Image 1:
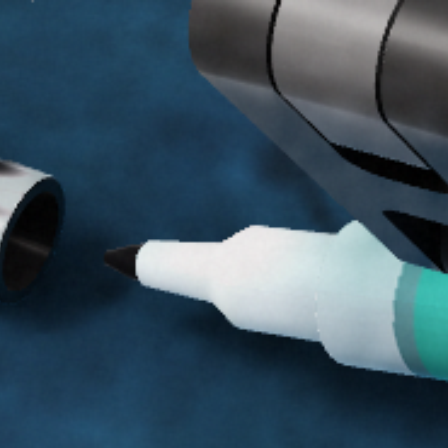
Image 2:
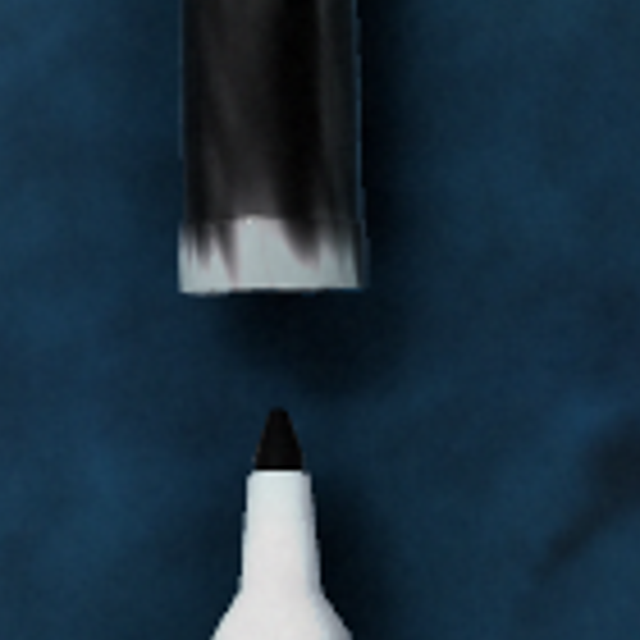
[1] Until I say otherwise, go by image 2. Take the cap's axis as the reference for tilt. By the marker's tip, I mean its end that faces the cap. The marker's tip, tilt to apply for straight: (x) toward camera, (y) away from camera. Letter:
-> x
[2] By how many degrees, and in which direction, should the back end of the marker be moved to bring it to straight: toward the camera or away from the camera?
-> 18°, away from the camera
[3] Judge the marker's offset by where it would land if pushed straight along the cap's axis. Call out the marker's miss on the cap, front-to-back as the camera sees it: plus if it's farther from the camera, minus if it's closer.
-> -2.2 mm
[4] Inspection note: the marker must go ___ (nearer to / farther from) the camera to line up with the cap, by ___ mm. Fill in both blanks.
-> Farther from, 2.2 mm
